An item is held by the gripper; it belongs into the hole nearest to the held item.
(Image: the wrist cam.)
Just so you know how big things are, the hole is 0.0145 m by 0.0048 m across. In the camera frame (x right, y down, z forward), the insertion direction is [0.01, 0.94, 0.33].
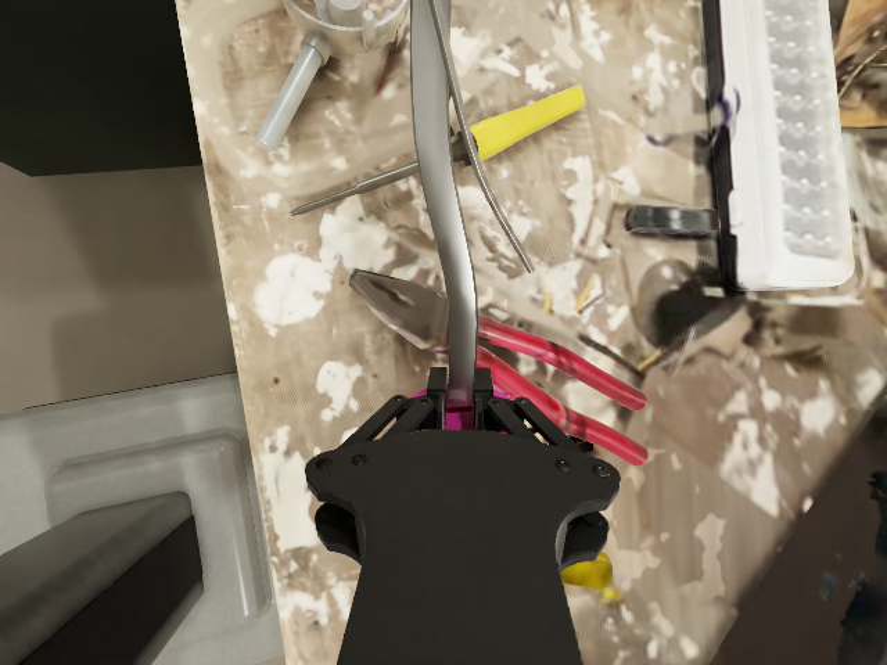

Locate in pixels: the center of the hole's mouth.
(460, 409)

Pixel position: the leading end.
(460, 403)

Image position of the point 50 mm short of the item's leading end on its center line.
(454, 303)

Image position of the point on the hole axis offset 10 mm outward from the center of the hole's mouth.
(460, 390)

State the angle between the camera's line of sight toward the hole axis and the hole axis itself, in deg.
59°

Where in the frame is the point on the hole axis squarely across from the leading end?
(460, 399)

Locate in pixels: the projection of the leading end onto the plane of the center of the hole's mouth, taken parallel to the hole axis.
(460, 413)

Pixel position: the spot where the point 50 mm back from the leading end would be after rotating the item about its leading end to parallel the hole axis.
(461, 298)

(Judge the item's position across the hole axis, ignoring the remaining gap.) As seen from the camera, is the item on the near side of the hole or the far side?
near

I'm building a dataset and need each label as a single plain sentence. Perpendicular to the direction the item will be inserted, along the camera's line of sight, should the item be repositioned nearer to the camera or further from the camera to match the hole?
It should be repositioned further from the camera.

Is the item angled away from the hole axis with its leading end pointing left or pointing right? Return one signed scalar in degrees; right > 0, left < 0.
3

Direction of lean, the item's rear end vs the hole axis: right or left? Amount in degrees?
Left, 3°

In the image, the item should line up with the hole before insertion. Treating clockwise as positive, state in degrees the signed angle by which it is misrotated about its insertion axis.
+14°

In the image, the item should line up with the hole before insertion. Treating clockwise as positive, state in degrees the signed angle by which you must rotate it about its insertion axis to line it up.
-14°

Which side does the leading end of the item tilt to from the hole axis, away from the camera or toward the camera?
Away

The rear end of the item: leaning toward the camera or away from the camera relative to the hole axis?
Toward
